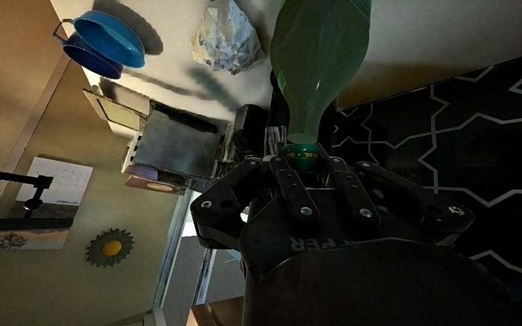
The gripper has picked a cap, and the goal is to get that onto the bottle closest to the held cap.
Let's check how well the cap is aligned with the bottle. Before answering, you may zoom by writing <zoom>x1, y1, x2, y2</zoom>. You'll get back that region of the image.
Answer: <zoom>240, 90, 340, 190</zoom>
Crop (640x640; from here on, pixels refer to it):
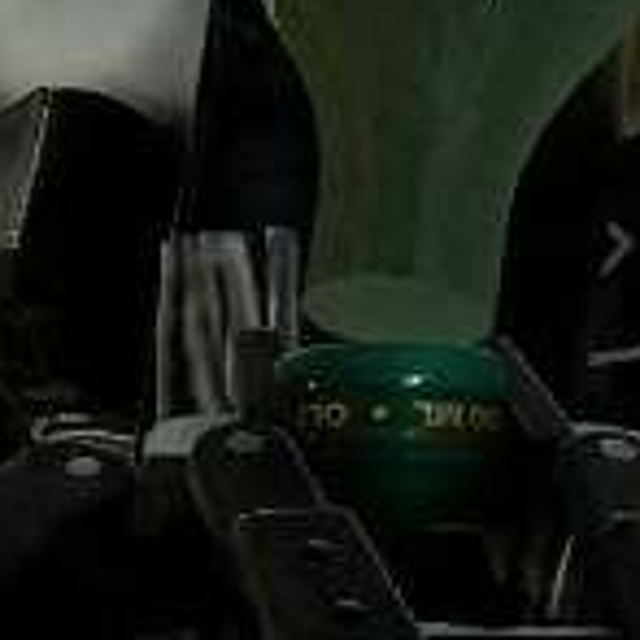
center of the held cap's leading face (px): (385, 359)
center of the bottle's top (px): (394, 315)
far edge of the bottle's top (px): (389, 348)
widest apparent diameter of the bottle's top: 194 px
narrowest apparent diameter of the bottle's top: 71 px
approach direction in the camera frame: [0.20, -0.96, 0.20]
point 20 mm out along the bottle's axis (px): (372, 459)
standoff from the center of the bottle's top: 3.9 mm
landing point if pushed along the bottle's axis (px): (390, 333)
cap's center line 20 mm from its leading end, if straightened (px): (363, 499)
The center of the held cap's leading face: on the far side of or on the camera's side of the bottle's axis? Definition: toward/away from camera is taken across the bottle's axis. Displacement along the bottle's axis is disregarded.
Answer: far side
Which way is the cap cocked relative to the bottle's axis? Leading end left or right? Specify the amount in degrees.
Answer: left, 8 degrees
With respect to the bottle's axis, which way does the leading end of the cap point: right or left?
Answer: left
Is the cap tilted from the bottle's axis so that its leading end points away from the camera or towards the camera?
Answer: towards
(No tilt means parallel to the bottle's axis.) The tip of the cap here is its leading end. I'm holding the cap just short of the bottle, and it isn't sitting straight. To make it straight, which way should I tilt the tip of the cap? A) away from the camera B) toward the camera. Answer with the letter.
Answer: A
